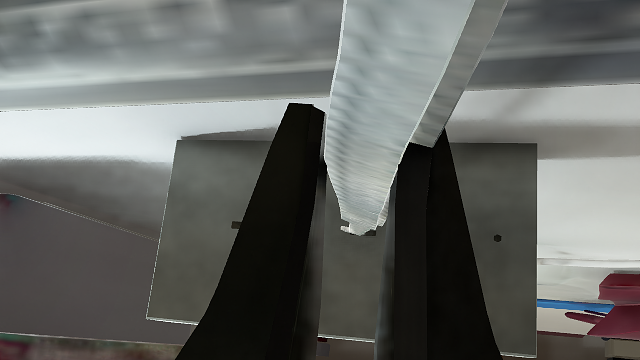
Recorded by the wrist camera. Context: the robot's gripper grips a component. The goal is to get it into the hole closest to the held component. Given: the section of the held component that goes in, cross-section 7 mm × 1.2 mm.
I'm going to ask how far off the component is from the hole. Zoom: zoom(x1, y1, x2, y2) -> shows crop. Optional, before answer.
zoom(310, 160, 410, 260)
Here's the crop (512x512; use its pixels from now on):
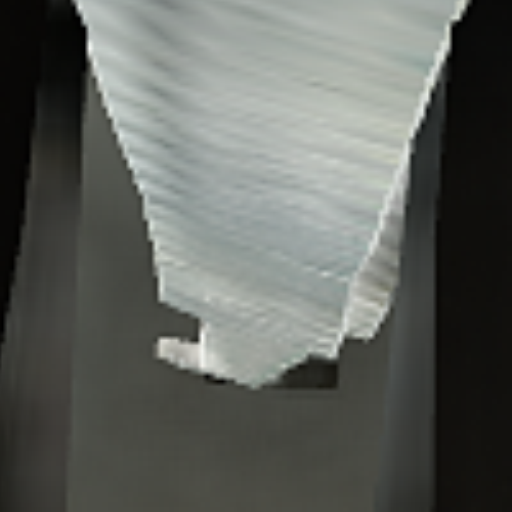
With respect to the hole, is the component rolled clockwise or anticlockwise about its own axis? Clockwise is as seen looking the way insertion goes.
clockwise
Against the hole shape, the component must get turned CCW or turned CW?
CCW
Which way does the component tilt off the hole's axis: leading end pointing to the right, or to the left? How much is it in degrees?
left, 12°
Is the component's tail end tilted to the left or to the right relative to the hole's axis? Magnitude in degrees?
right, 12°
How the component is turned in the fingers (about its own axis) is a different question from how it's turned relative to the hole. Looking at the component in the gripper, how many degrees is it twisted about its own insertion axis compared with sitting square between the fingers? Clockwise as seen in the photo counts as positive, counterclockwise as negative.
12°
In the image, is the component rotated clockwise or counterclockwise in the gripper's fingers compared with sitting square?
clockwise
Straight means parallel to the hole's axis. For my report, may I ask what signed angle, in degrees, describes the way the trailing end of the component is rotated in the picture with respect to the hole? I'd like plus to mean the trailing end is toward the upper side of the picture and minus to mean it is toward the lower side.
-7°
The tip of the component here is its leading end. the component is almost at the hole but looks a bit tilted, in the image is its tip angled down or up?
its tip is angled up.
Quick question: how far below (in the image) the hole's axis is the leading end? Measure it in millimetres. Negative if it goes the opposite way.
1.2
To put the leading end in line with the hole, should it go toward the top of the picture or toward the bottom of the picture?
up
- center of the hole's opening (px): [272, 366]
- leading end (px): [211, 366]
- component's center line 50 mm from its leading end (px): [230, 256]
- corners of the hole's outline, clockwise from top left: [207, 342], [340, 349], [337, 389], [204, 382]
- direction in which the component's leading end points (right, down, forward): [0.04, 0.18, 0.98]
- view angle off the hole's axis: 16°
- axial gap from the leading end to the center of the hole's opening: 6.3 mm
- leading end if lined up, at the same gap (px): [252, 344]
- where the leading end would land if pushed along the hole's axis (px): [232, 387]
